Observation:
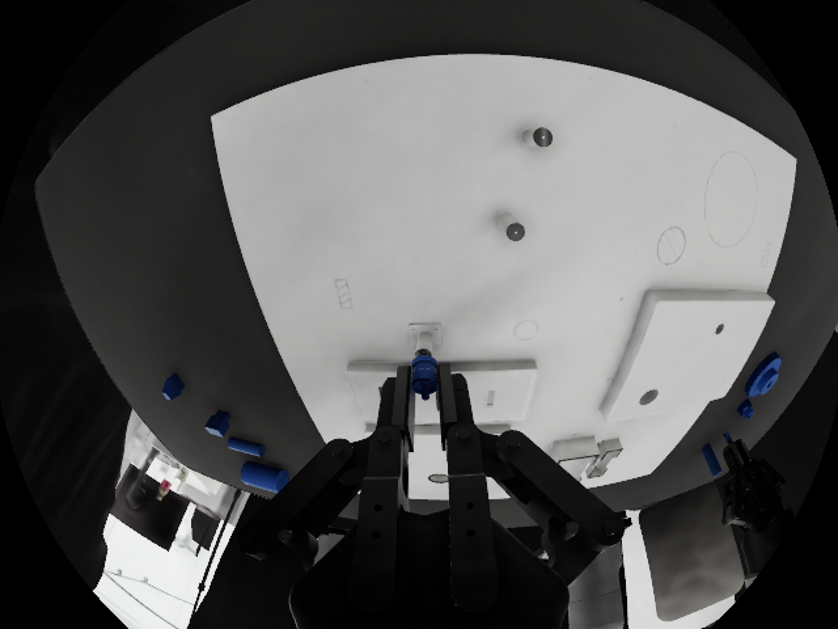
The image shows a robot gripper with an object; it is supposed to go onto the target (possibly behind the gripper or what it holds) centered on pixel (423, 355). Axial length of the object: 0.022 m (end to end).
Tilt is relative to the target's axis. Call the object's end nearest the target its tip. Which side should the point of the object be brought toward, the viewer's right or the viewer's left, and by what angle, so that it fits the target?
The viewer's right, 5°
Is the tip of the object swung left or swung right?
It's swung left.
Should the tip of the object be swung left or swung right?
It should be swung right.
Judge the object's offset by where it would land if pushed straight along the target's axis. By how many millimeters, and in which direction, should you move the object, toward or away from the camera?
4.9 mm toward the camera
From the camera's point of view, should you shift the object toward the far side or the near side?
The near side
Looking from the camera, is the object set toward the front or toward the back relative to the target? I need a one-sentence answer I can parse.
It is set toward the back.
